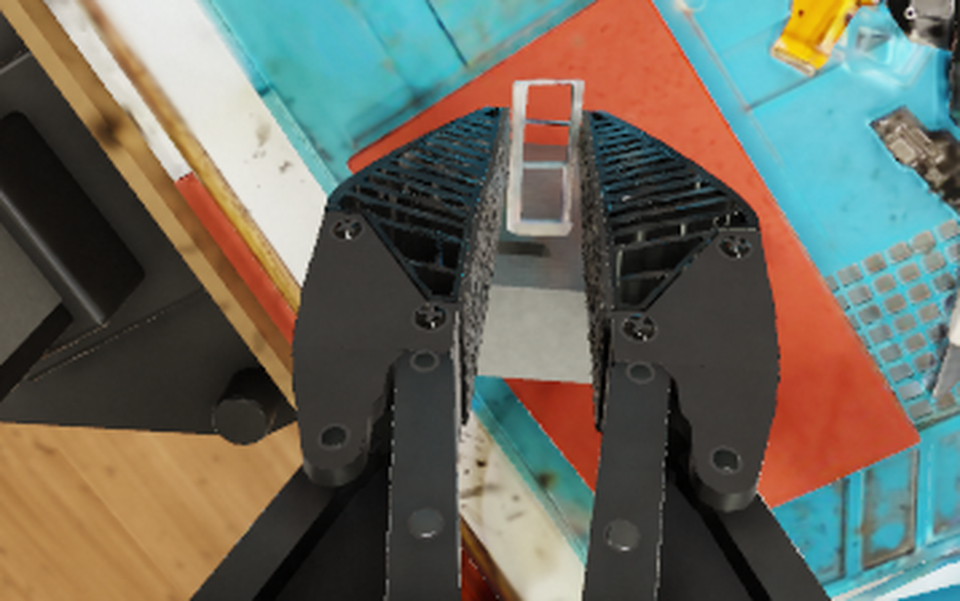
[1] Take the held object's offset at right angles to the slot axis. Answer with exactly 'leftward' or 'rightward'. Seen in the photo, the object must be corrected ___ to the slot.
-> leftward

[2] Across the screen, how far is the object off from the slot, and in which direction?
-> 6 mm to the right

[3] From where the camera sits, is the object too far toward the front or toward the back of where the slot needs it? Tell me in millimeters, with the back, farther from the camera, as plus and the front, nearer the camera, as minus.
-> -6 mm

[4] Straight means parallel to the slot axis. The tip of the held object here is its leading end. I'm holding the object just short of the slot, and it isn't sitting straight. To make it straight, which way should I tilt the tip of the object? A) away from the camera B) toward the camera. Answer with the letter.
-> B

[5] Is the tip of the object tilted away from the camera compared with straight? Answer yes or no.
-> yes

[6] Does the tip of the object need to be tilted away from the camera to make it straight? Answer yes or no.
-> no
